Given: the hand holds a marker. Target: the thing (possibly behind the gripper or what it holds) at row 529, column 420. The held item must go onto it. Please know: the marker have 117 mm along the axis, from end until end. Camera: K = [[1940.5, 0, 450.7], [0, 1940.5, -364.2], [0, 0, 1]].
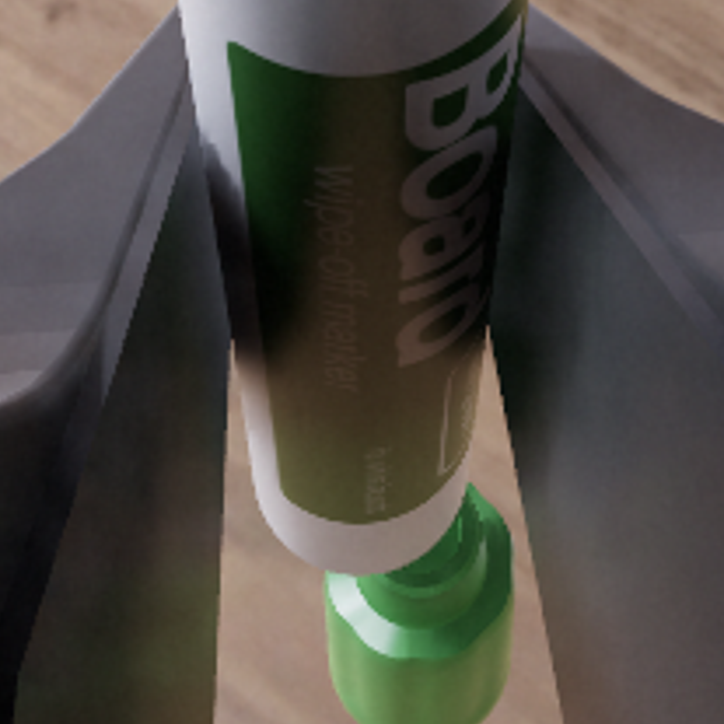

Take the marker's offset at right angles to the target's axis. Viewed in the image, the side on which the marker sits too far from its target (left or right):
Left
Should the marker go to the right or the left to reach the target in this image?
The right
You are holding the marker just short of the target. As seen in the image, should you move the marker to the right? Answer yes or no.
Yes
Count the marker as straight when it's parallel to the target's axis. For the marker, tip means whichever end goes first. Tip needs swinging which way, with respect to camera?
Toward the camera.
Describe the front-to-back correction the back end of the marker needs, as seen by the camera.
Leaning away from the camera
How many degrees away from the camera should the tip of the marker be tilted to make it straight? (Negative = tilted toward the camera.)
-6°
